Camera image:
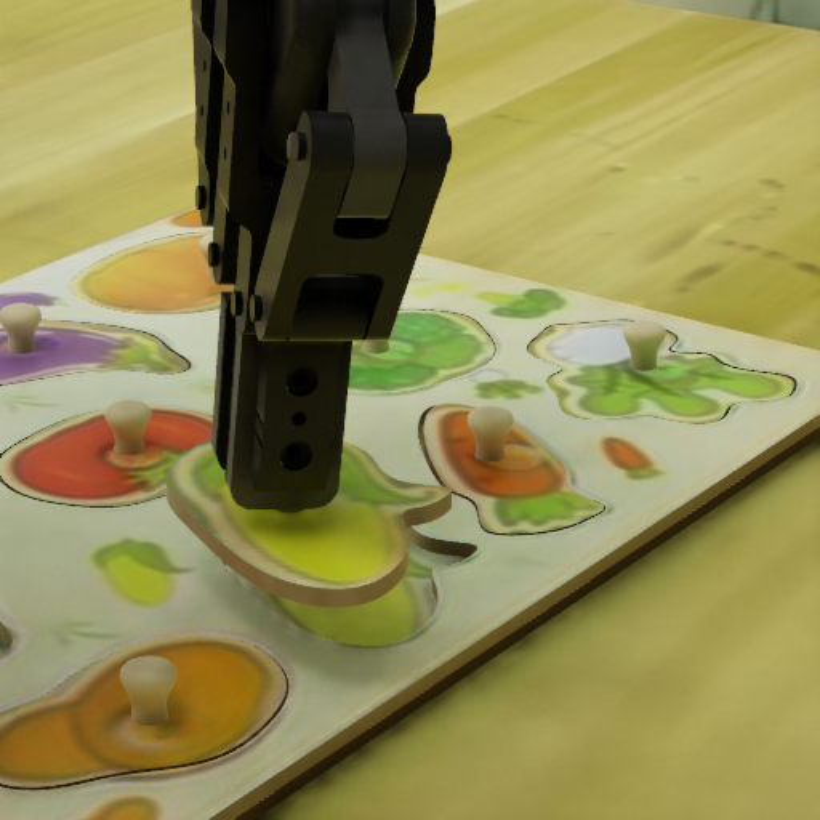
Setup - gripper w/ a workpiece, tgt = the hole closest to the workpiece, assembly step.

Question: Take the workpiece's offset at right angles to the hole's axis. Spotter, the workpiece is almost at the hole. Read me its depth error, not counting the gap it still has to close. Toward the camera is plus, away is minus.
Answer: +23.1 mm
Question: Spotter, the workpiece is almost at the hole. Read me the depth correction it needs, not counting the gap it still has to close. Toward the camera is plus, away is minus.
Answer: -23.1 mm
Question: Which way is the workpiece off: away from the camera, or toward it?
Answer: toward
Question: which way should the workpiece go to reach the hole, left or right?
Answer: right
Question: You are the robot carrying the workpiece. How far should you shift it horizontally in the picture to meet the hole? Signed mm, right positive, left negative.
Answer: +6.6 mm
